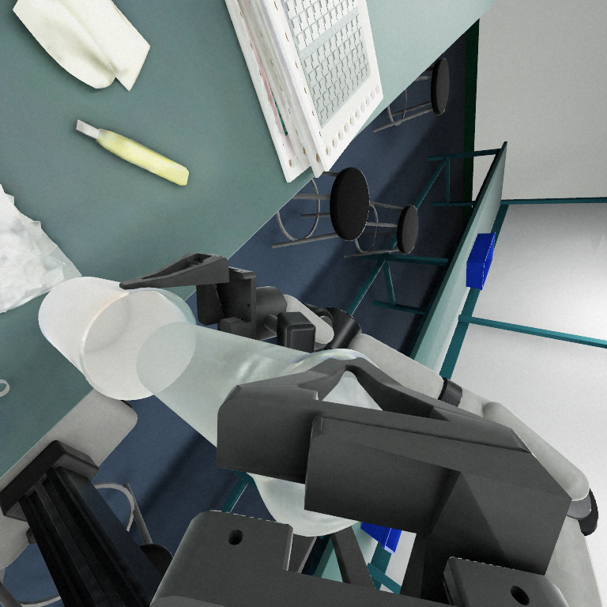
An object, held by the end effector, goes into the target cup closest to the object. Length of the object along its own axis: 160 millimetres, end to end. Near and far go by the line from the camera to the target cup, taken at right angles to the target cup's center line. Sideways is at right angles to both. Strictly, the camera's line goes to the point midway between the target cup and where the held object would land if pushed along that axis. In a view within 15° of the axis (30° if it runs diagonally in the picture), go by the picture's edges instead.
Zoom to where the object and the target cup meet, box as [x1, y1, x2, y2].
[40, 250, 260, 470]
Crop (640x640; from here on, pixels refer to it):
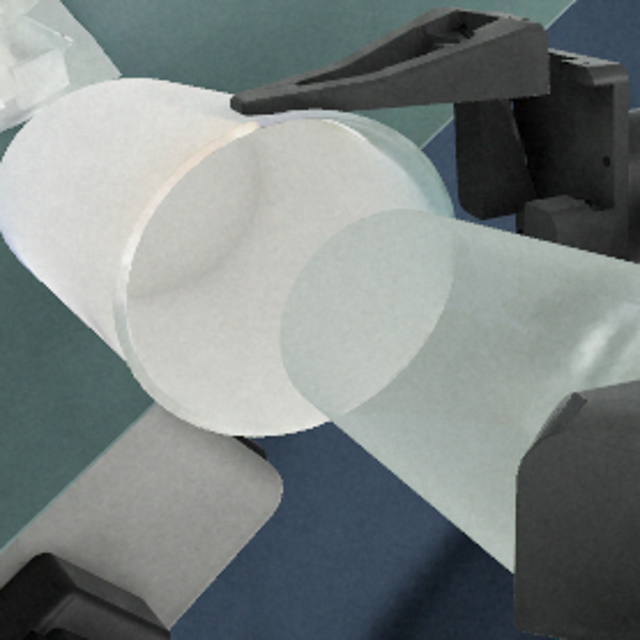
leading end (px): (387, 311)
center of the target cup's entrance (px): (312, 273)
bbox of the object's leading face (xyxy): [279, 208, 477, 414]
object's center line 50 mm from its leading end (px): (520, 376)
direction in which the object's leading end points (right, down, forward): [-0.81, -0.18, 0.56]
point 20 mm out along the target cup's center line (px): (351, 293)
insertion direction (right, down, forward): [-0.79, -0.17, 0.58]
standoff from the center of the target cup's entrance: 32 mm
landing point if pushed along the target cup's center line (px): (323, 279)

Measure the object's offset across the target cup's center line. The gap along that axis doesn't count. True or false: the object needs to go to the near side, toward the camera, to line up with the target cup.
True

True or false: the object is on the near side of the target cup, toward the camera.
False
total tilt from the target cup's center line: 2 deg
